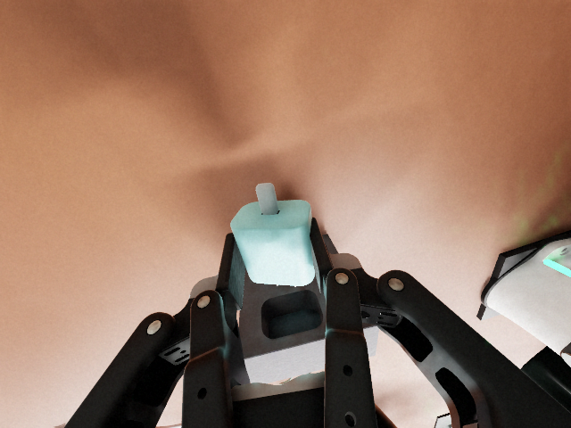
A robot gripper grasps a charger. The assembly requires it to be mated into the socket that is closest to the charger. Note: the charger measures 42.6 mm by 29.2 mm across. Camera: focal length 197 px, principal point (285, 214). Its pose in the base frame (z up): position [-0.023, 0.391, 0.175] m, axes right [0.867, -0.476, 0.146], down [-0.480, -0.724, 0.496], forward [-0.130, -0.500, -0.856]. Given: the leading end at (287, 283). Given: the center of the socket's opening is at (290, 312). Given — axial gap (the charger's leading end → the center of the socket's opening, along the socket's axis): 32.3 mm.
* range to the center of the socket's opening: 17.1 cm
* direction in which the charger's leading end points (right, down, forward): [0.16, 0.85, 0.51]
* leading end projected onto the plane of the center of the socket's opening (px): (293, 310)

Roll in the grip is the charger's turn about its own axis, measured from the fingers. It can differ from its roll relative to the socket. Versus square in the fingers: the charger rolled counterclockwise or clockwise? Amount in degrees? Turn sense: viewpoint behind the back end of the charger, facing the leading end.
clockwise, 16 deg

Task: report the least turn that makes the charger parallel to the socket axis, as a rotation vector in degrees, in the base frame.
[0, 0, 0]

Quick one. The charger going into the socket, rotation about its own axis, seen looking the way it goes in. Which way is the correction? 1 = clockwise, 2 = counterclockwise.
2

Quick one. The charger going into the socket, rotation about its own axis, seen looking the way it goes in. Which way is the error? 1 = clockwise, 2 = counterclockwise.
1

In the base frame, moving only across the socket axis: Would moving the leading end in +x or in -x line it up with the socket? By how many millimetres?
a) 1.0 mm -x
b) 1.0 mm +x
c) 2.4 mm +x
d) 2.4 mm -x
d

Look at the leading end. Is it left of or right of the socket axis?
right

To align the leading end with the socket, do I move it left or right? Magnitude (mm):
left, 2.6 mm

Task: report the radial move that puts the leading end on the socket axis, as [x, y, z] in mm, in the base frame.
[-2.4, 0.8, 0.8]

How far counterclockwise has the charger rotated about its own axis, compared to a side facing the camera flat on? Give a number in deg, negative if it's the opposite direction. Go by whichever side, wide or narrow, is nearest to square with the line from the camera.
-22

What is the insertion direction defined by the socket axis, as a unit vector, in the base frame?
[-0.33, -0.95, 0.00]
